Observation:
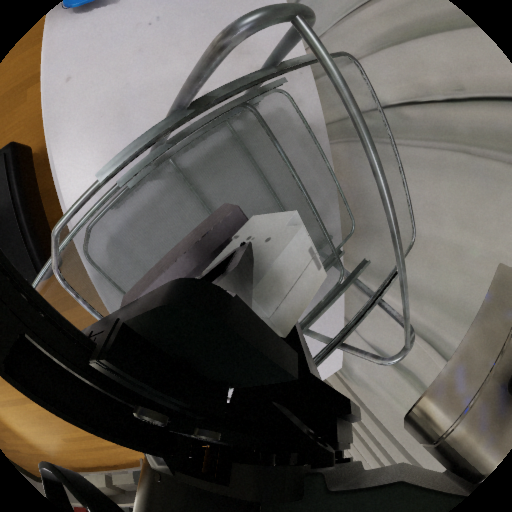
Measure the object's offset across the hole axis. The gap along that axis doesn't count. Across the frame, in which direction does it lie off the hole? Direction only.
right
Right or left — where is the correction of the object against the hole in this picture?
Left
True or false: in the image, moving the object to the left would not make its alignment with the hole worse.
True
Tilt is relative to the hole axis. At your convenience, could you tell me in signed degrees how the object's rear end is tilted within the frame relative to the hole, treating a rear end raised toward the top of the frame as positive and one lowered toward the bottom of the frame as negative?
+8°
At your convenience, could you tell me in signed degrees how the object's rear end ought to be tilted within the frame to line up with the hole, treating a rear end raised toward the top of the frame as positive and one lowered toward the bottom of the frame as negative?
-8°
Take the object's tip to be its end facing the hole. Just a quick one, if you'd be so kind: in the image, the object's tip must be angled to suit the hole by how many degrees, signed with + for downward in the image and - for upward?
-8°
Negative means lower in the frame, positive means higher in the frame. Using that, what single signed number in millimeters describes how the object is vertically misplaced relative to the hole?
+17.6 mm
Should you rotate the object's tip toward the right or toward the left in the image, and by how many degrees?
Toward the right, 11°
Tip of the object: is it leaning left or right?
Left.
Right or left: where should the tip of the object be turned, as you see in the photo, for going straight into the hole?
right
